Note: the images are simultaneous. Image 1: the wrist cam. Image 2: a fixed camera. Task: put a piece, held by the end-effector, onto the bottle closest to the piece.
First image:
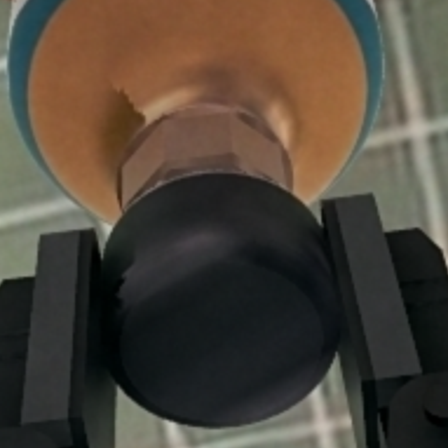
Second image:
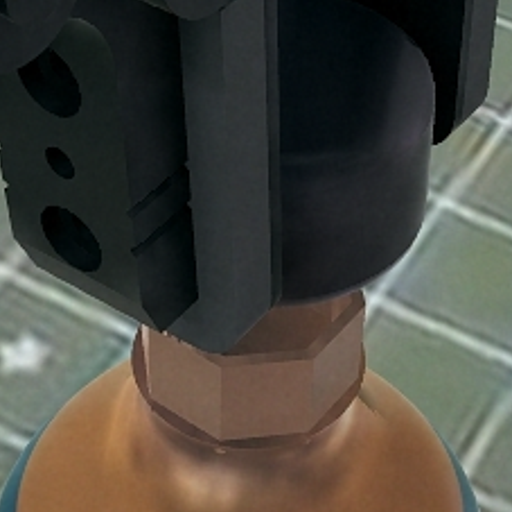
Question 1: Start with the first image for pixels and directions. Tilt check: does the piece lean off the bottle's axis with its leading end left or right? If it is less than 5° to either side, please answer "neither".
neither
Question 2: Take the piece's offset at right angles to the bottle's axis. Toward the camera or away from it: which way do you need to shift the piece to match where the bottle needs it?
Away
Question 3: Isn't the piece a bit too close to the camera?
Yes
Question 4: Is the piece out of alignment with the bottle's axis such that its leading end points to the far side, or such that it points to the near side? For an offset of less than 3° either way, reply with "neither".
Near side
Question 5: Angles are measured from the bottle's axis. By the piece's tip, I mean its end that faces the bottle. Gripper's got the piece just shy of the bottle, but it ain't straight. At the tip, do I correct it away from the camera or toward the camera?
Away
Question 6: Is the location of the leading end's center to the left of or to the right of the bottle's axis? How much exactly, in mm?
0.5 mm right
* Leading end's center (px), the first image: x=215, y=257
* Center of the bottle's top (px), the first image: x=209, y=227
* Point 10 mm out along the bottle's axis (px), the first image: x=212, y=267
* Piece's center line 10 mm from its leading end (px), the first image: x=219, y=305
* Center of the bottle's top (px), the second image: x=251, y=282
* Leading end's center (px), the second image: x=275, y=212
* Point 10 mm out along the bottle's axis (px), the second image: x=254, y=213
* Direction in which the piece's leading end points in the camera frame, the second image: [-0.02, 0.74, 0.67]
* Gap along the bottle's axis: 12.4 mm
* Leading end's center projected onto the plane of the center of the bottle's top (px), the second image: x=270, y=298
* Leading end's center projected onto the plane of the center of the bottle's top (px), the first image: x=211, y=208
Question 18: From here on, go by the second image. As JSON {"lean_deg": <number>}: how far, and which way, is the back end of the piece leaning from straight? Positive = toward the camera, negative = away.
{"lean_deg": -3}
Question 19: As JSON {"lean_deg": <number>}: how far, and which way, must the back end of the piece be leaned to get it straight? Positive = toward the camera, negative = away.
{"lean_deg": 3}
